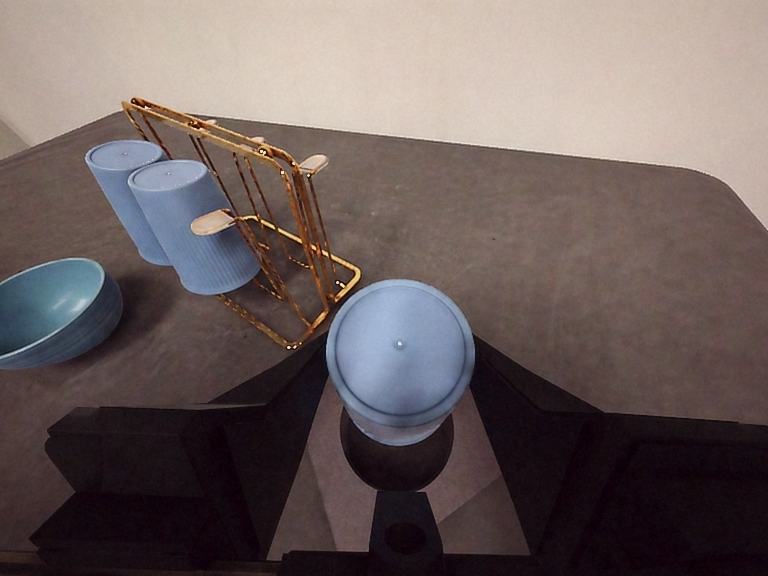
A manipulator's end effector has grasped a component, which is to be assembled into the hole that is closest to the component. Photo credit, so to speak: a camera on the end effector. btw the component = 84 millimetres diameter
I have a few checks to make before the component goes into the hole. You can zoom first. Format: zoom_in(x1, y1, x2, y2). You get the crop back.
zoom_in(190, 146, 620, 576)
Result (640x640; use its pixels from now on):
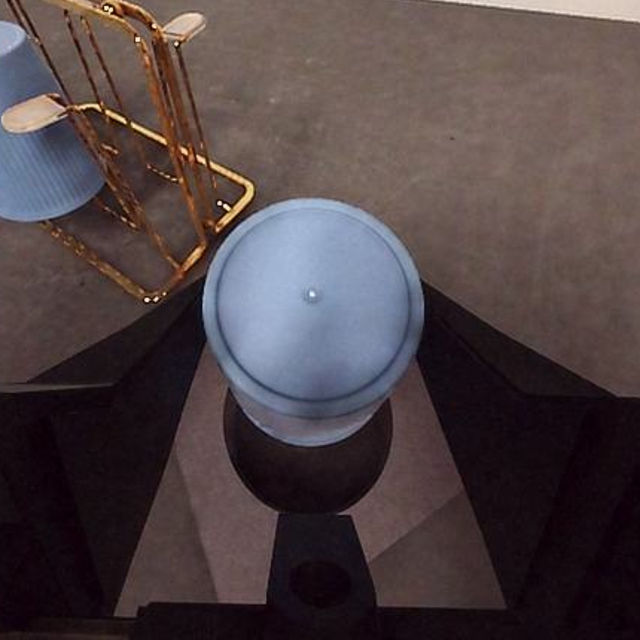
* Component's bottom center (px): (308, 349)
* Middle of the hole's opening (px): (307, 410)
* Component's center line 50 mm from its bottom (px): (308, 332)
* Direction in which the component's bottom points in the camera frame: [0.04, 0.45, 0.89]
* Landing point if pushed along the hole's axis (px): (307, 358)
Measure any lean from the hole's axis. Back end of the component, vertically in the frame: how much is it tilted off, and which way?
10°, down
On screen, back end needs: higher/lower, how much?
Higher, 10°
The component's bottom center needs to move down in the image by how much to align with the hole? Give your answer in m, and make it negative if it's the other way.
0.0252
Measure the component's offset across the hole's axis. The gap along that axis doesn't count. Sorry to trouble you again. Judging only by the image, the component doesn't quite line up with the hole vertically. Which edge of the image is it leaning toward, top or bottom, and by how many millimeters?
Top, 25.2 mm
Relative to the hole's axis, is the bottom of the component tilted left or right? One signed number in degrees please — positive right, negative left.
1
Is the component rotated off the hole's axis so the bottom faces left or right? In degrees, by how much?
Right, 1 degree
